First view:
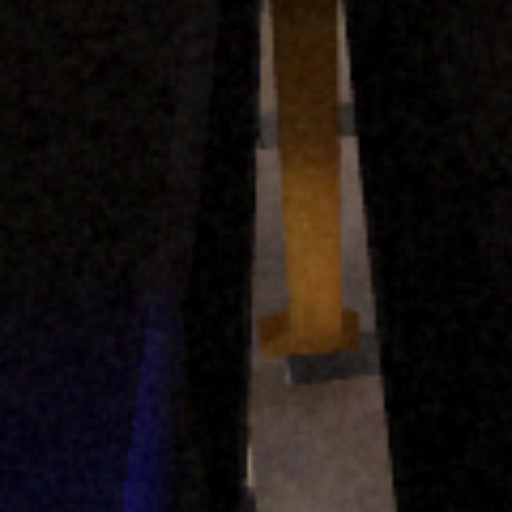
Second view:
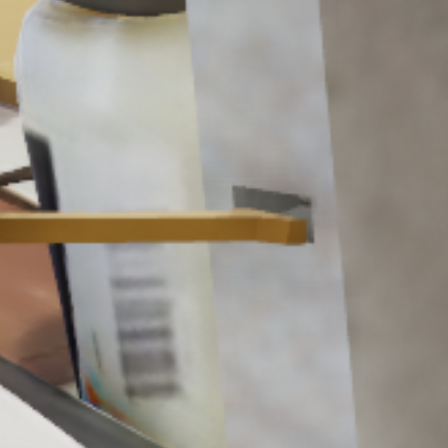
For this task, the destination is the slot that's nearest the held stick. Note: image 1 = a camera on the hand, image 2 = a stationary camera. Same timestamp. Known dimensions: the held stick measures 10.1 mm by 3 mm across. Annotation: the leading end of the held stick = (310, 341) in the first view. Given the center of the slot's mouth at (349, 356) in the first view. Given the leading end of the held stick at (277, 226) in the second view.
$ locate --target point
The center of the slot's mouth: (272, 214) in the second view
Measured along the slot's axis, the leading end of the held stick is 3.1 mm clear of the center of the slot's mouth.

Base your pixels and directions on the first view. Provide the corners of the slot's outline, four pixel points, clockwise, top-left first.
(281, 343), (411, 325), (419, 368), (287, 386)
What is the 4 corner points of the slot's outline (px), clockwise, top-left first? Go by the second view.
(231, 184), (310, 197), (315, 243), (235, 230)
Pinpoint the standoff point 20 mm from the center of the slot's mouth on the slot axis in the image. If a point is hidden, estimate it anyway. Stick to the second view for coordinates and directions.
(161, 257)
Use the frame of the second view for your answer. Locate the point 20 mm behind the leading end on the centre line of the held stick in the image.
(158, 227)
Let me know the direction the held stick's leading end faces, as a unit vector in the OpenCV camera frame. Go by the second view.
[0.76, 0.00, 0.65]
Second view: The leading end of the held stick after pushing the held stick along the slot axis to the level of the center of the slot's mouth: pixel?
(294, 220)
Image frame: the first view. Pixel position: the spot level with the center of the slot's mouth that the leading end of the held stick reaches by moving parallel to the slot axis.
(314, 358)
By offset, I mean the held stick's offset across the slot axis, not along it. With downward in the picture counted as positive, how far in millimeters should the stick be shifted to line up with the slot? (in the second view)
-1.6 mm
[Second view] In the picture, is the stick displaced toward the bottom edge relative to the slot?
Yes
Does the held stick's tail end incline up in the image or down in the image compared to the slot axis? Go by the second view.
Up
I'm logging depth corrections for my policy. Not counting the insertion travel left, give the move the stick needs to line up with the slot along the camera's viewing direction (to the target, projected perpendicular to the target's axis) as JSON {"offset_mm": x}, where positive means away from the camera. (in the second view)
{"offset_mm": 3.1}
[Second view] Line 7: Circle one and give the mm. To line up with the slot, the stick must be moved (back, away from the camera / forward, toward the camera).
Back, away from the camera, 3.1 mm
